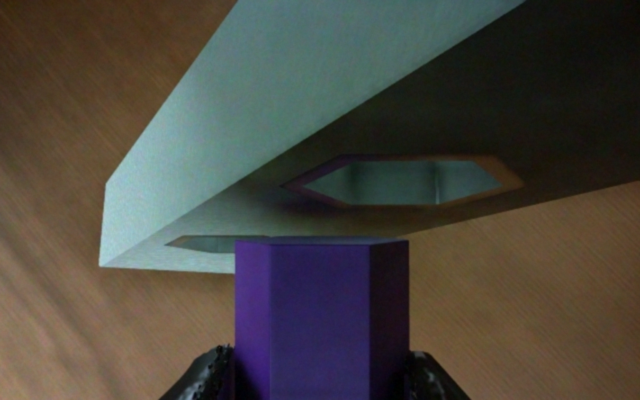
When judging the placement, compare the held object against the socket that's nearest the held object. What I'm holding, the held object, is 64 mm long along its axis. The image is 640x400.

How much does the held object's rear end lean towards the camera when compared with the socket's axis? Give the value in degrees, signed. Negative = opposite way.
-12

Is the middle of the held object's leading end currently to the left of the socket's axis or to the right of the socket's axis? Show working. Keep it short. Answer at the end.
Leading end at (321, 239), socket at (402, 186)
Gap along the axis ≈ 6.7 mm
Pushed straight in, it lands at (321, 199)
Its miss has a component of 80.7 px to the left
Scale that way ≈ 6.31 px/mm
Offset = 80.7 / 6.31 = 12.8 mm
Final answer: left

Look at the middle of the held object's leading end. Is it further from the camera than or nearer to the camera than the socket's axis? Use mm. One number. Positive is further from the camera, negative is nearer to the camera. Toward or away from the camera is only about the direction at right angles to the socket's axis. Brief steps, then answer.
Leading end at (321, 239), socket at (402, 186)
Gap along the axis ≈ 6.7 mm
Pushed straight in, it lands at (321, 199)
Its miss has a component of 12.1 px further from the camera
Scale that way ≈ 1.46 px/mm
Offset = 12.1 / 1.46 = 8.3 mm
Final answer: 8.3
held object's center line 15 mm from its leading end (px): (321, 331)
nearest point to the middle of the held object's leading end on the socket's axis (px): (403, 230)
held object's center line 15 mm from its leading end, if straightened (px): (321, 333)
